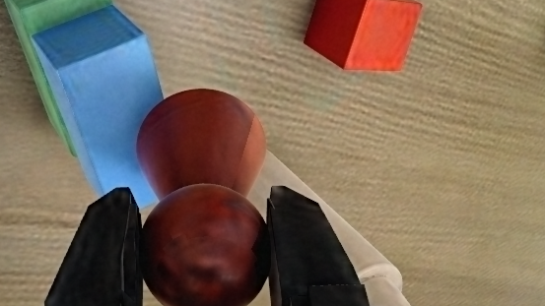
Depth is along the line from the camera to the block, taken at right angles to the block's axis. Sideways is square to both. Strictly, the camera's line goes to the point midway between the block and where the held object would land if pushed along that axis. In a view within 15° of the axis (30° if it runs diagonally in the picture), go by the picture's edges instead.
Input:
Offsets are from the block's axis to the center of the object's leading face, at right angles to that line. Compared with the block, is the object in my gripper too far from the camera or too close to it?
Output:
It's too far from the camera.
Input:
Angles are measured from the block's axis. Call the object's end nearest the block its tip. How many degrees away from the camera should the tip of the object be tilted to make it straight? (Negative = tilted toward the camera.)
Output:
-18°
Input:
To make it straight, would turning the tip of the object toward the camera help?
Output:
Yes
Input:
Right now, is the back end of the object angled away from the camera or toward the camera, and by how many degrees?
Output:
Toward the camera, 18 degrees
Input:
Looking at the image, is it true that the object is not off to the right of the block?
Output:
No
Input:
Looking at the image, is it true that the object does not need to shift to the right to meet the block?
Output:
Yes
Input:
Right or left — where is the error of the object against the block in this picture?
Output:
Right
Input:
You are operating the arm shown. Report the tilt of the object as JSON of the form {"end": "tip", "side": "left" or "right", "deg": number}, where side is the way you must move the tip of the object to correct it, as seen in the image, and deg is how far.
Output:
{"end": "tip", "side": "left", "deg": 18}
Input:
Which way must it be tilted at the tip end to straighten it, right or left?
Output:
left
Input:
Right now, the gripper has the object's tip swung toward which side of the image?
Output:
Right
